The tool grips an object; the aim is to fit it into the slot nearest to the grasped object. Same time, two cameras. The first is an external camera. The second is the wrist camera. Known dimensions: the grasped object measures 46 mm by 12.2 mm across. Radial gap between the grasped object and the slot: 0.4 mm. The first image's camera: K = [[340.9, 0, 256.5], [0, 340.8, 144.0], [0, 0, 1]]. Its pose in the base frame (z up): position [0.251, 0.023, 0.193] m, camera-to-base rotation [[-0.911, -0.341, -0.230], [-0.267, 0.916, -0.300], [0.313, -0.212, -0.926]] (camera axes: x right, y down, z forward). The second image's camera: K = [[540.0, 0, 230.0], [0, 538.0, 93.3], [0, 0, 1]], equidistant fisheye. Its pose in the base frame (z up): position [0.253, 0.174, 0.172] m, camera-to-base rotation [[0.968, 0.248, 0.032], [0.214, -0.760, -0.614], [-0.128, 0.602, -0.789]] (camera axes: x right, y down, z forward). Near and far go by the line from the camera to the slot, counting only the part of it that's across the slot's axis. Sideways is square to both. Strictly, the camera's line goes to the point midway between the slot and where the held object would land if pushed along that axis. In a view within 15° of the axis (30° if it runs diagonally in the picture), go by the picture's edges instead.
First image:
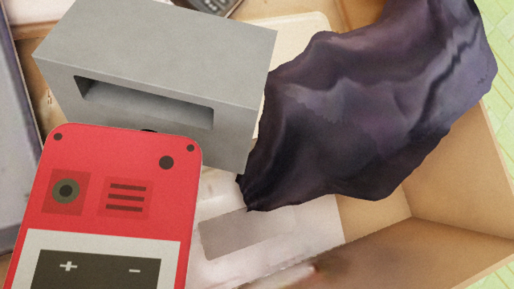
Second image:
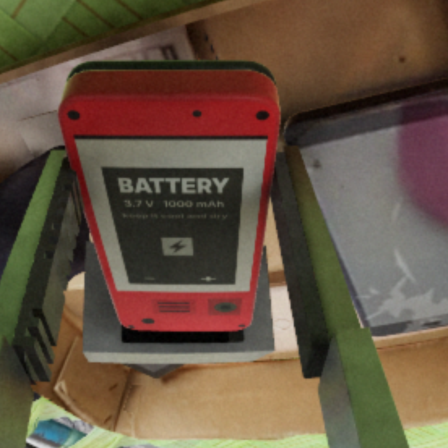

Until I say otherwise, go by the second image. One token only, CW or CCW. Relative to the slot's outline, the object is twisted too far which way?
CW
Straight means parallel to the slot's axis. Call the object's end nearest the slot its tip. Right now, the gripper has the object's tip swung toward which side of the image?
Right
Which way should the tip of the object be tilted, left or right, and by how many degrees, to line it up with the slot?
Left, 8.7 degrees
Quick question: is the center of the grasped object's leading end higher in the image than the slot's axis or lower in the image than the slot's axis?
Higher
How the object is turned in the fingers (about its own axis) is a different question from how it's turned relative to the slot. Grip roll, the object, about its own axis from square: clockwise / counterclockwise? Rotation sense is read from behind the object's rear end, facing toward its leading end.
Clockwise
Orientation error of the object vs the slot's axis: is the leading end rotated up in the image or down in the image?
Down
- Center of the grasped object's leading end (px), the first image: (133, 134)
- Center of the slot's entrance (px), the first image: (146, 103)
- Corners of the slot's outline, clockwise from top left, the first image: (72, 74), (214, 108), (212, 130), (83, 100)
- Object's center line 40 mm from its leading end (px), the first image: (106, 265)
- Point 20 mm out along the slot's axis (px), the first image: (122, 152)
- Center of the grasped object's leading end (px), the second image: (186, 317)
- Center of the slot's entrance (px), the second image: (182, 327)
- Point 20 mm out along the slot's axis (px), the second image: (189, 317)
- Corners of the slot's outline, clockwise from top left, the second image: (121, 309), (242, 309), (244, 342), (120, 342)
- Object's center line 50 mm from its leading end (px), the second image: (179, 244)
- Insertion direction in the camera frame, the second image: [-0.18, 0.56, 0.81]
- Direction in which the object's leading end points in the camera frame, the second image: [-0.03, 0.75, 0.66]
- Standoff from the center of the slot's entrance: 11.7 mm
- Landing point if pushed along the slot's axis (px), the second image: (182, 322)
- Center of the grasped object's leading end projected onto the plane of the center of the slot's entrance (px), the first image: (146, 107)
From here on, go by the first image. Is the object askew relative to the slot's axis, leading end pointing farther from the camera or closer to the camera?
Closer
